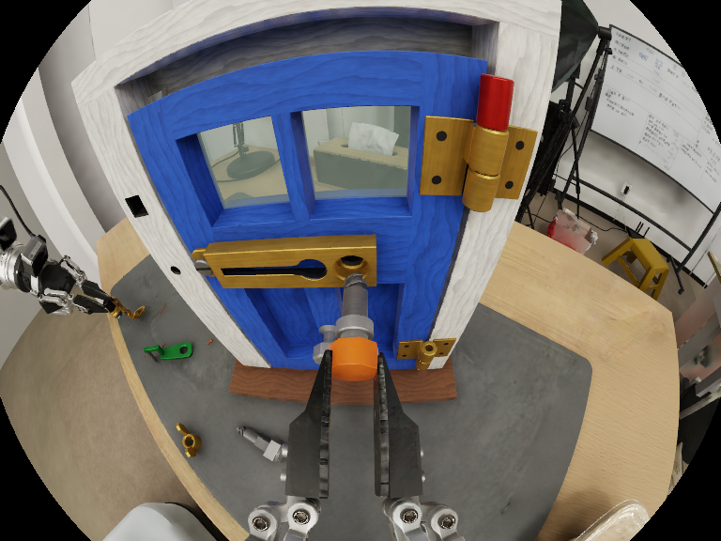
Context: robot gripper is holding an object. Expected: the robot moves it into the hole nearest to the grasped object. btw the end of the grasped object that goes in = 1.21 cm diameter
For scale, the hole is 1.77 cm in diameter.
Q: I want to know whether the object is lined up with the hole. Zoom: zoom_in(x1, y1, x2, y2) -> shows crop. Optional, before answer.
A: zoom_in(300, 240, 400, 340)
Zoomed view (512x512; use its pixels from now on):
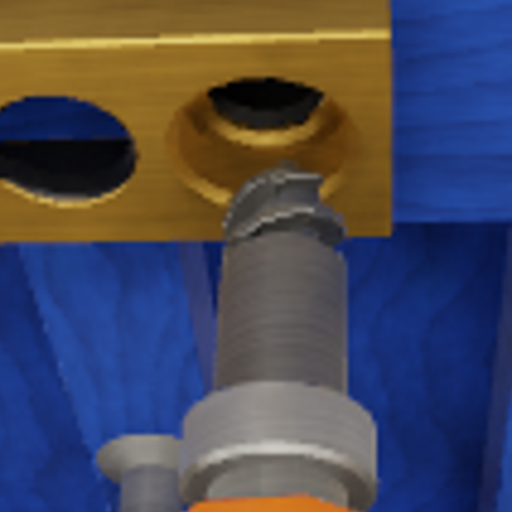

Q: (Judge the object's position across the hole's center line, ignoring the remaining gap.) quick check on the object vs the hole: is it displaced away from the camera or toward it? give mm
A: away from the camera, 2.4 mm

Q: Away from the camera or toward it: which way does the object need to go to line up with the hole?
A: toward
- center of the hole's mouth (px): [263, 144]
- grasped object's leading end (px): [286, 164]
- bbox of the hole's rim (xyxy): [175, 82, 350, 201]
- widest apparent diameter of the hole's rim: 175 px
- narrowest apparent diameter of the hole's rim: 118 px
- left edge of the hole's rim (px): [174, 141]
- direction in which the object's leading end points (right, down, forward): [0.01, -0.74, 0.68]
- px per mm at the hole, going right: 9.9
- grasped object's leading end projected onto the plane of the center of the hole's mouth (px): [286, 161]
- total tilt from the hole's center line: 0.1°
